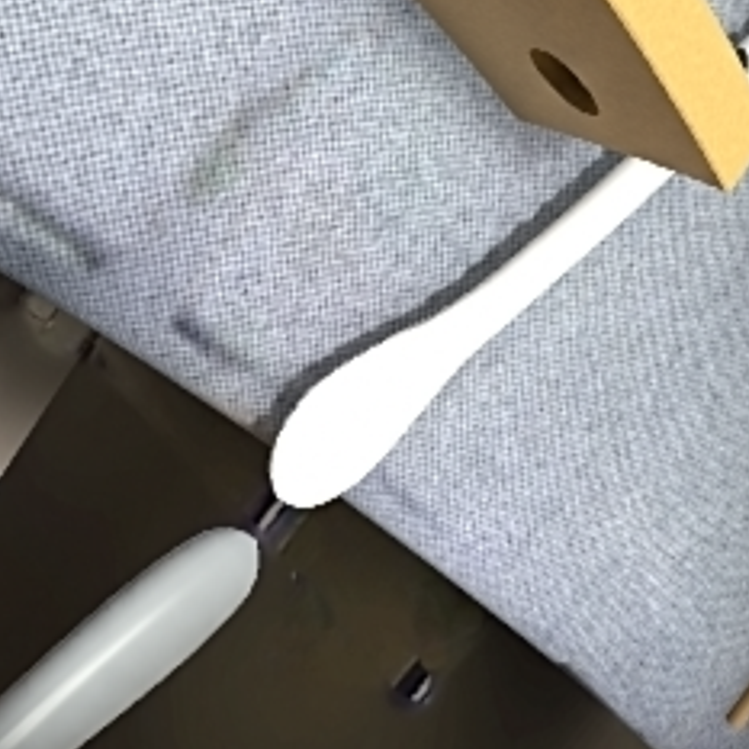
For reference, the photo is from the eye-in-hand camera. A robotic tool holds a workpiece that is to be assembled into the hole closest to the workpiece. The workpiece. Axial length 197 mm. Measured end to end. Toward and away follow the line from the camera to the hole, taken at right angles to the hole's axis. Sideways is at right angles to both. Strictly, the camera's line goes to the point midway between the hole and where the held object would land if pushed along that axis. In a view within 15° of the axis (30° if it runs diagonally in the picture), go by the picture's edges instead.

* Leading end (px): [254, 540]
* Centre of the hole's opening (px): [564, 82]
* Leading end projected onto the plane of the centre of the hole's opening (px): [584, 102]
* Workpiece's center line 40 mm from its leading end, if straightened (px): [118, 714]
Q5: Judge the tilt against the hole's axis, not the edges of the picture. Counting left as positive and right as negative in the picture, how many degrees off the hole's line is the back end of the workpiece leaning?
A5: 11°
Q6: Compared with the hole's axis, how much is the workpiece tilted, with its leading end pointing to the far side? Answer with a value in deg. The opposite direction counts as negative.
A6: 23
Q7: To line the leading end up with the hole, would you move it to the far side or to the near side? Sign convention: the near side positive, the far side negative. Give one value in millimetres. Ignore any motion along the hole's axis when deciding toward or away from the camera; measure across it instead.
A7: 1.9
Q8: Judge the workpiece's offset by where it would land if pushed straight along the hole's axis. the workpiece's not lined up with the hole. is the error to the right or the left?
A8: to the right
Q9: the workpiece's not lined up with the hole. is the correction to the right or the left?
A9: to the left
